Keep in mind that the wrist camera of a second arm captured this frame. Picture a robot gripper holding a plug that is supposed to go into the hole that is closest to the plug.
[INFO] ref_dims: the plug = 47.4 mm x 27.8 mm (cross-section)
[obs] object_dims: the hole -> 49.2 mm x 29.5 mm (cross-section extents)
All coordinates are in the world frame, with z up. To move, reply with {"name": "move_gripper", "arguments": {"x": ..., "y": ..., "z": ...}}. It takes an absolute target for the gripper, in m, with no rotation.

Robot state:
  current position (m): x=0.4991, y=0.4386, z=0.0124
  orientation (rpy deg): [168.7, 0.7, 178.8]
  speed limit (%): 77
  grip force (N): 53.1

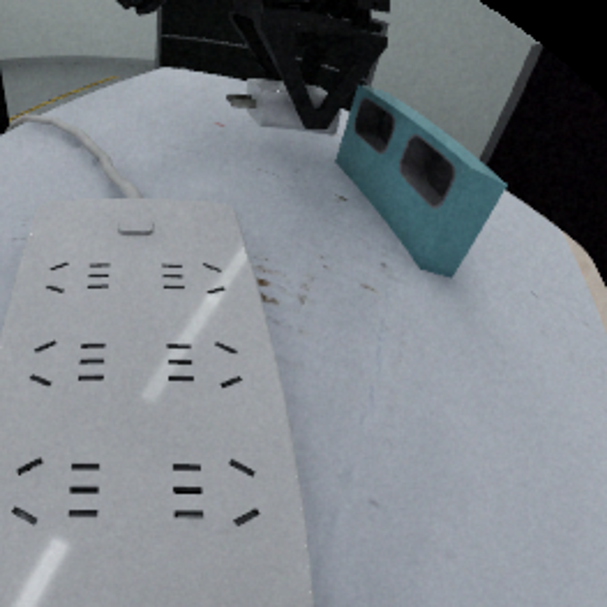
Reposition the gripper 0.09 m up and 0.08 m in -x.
{"name": "move_gripper", "arguments": {"x": 0.4191, "y": 0.4386, "z": 0.1024}}
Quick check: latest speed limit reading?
77%
